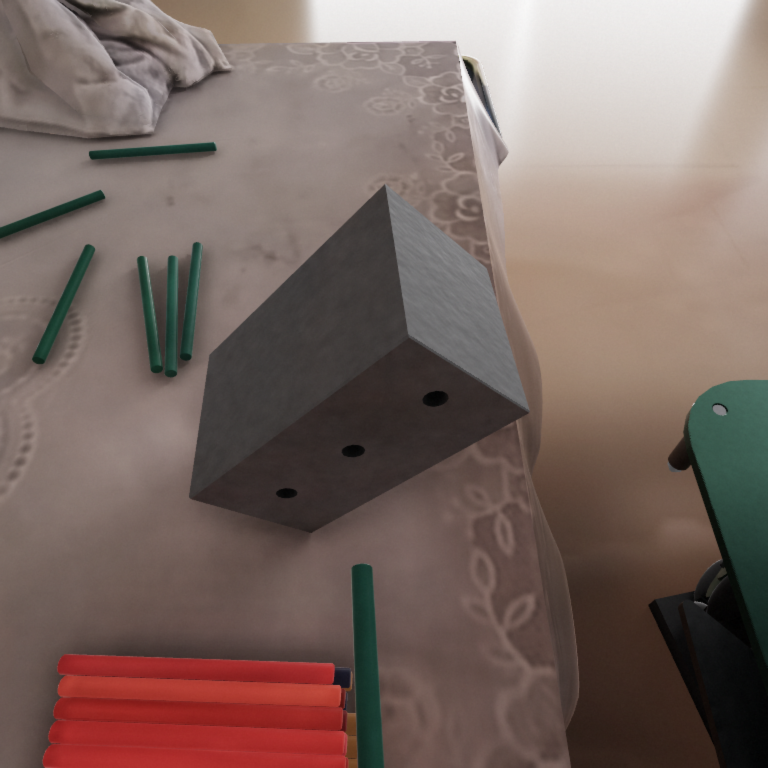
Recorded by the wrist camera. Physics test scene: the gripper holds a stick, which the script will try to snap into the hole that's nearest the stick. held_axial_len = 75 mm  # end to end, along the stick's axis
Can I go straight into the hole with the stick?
Yes. It's lined up and straight, so slide it straight in.
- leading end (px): (361, 567)
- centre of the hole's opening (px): (353, 451)
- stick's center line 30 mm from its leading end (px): (368, 715)
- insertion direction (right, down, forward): [-0.08, -0.79, 0.61]
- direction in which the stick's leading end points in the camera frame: [-0.07, -0.77, 0.64]
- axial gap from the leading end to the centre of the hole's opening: 31.2 mm
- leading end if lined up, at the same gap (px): (360, 566)
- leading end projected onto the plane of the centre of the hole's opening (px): (354, 451)
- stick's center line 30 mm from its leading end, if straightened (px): (370, 715)
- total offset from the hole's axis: 0.4 mm
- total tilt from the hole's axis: 2°
